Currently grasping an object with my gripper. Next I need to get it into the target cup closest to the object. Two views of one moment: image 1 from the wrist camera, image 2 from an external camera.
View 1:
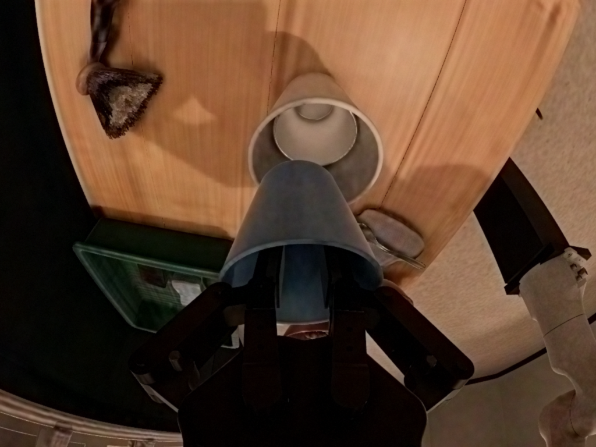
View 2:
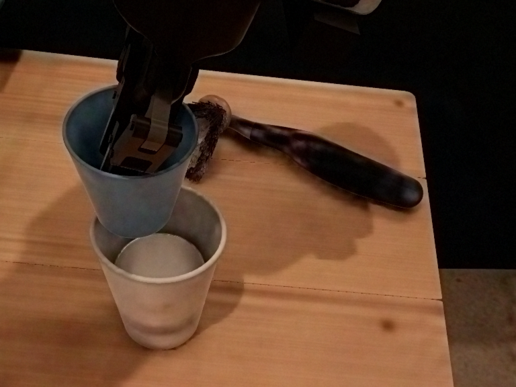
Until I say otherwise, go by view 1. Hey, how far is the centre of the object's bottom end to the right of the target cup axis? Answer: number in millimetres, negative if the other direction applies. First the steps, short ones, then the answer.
Leading end at (297, 189), target cup at (315, 164)
Gap along the axis ≈ 6.5 mm
Pushed straight in, it lands at (298, 183)
Its miss has a component of 17.2 px left
Scale that way ≈ 1.46 px/mm
Offset = 17.2 / 1.46 = 11.8 mm
Final answer: -11.8
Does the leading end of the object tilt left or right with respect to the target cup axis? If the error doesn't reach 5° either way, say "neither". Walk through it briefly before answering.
Leading end at (297, 189)
50 mm back along its center line: (299, 246)
If it were straight, that would be at (294, 247)
The difference has a component of 4.8 px right
At about 1.78 px/mm, that's 4.8 / 1.78 = 2.7 mm
Its back end leans asin(2.7 / 50) = 3° that way, so its leading end points left
Final answer: neither
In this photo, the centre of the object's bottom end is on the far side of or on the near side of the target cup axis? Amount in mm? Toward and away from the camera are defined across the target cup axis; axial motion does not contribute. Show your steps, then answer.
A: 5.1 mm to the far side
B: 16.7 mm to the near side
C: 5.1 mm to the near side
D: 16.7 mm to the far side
View 1: leading end at (297, 189), target cup at (315, 164)
View 2: leading end at (134, 210), target cup at (158, 228)
Let g be the gap along the axis, d the offset away from view 1's camera, and s the offset to the right in view 1
s ≈ -11.7 mm
In view 1 it looks 16.8 mm out along the axis: 0.58 g + 0.82 d + 0.04 s = 16.8
In view 2 it looks -16.8 mm across the axis (right is positive): -1.0 d + 0.01 s = -16.8
Solving: g = 6.2 mm, d = 16.7 mm
Final answer: D
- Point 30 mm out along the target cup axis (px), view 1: (316, 193)
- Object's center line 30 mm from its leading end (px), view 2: (133, 181)
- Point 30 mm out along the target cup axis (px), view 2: (158, 199)
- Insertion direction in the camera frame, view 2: [-0.09, 0.69, 0.72]
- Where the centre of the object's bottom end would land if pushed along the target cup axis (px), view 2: (134, 216)
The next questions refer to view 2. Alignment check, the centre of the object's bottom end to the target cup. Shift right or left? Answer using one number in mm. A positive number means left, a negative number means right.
-16.5
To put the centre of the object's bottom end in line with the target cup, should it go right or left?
Right
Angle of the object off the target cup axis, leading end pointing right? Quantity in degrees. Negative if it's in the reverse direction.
0
